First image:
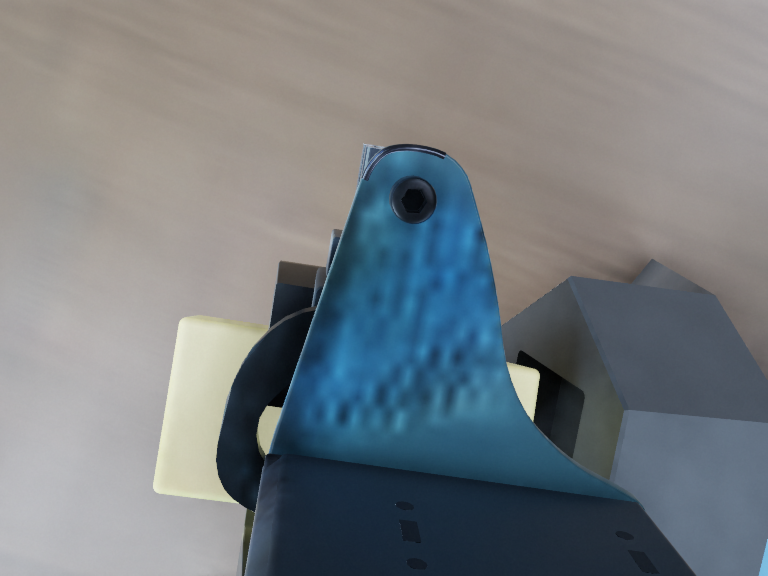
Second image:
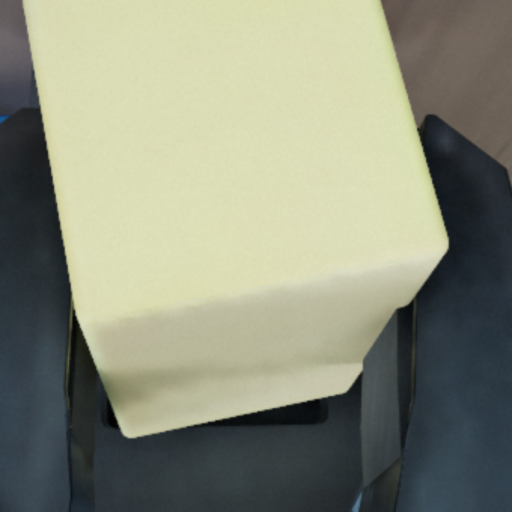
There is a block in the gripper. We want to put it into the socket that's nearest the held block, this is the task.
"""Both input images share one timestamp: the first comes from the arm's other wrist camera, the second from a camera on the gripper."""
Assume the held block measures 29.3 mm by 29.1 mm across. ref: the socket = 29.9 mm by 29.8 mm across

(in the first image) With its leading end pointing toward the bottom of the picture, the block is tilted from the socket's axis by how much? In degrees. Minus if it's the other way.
3.1
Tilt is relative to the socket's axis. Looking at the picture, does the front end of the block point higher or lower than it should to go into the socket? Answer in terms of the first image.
lower
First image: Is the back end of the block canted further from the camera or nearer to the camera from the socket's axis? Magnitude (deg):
further, 7.7°
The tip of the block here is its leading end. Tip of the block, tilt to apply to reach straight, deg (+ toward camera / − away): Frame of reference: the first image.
-7.7°
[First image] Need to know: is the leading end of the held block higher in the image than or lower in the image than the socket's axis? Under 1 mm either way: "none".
none
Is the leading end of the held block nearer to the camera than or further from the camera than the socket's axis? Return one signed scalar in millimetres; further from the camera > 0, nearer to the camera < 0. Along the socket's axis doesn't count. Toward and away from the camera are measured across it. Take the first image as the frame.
0.3
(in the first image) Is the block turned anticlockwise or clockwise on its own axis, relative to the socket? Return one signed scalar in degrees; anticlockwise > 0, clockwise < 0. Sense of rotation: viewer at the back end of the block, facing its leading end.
10.8
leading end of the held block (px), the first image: (508, 441)
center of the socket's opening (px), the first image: (534, 445)
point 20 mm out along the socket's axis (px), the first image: (434, 436)
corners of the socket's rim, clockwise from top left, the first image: (519, 348), (585, 392), (552, 556), (492, 487)
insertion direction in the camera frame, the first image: [0.96, 0.12, 0.26]
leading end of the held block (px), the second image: (215, 305)
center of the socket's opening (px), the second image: (213, 311)
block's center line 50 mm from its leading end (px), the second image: (226, 164)
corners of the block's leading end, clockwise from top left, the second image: (84, 220), (299, 180), (351, 392), (123, 441)
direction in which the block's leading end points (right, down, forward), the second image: [-0.06, 0.34, 0.94]
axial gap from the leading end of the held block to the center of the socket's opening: 5.3 mm
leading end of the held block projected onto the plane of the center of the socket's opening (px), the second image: (214, 309)
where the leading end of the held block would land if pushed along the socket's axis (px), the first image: (533, 443)
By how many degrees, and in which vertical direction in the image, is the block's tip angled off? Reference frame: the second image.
8.3° down
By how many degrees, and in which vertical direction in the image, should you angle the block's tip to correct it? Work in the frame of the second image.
8.3° up
